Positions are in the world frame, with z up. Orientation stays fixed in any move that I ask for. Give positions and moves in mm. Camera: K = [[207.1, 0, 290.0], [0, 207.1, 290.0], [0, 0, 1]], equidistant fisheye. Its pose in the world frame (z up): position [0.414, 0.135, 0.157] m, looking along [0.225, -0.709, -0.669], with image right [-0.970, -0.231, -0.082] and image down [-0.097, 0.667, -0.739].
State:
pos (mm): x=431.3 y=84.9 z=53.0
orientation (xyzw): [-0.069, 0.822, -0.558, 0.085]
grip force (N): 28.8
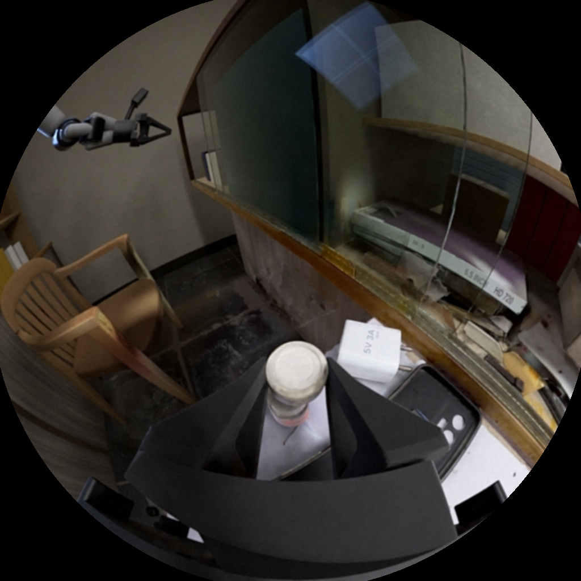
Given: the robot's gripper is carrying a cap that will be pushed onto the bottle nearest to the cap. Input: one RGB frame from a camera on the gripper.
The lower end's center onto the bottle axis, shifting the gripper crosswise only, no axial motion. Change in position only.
x=5.8 y=4.0 z=0.0

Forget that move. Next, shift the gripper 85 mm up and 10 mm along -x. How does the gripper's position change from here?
x=-10.0 y=0.0 z=85.0
